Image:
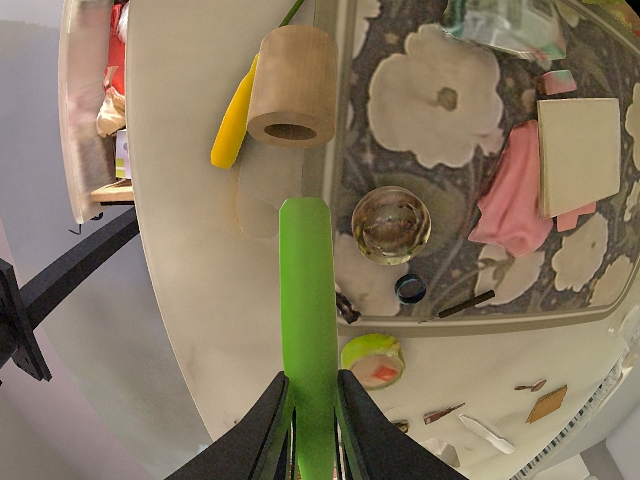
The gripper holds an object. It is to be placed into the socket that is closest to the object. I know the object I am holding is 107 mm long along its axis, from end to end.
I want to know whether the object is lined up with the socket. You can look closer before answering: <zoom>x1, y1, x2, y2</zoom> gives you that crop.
<zoom>210, 40, 540, 370</zoom>
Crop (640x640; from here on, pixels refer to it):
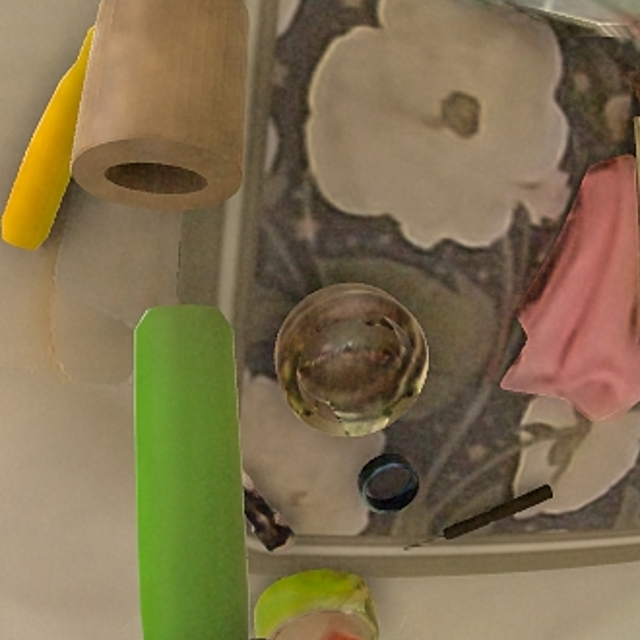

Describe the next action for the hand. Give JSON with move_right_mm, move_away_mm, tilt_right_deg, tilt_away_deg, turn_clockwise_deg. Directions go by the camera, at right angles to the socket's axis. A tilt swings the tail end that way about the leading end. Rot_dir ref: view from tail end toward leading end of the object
{"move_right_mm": -6.4, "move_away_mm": 3.0, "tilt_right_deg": -6, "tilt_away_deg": 0, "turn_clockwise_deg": 0}

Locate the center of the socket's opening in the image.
(155, 179)

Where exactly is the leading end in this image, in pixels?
(183, 310)

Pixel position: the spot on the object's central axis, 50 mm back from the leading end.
(196, 618)

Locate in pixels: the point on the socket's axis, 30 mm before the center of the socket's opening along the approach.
(141, 346)

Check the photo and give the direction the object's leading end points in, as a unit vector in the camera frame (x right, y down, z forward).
[-0.04, -1.00, 0.07]

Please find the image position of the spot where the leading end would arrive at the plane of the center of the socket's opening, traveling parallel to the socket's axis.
(193, 174)

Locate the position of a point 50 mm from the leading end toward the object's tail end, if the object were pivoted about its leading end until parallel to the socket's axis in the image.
(165, 617)
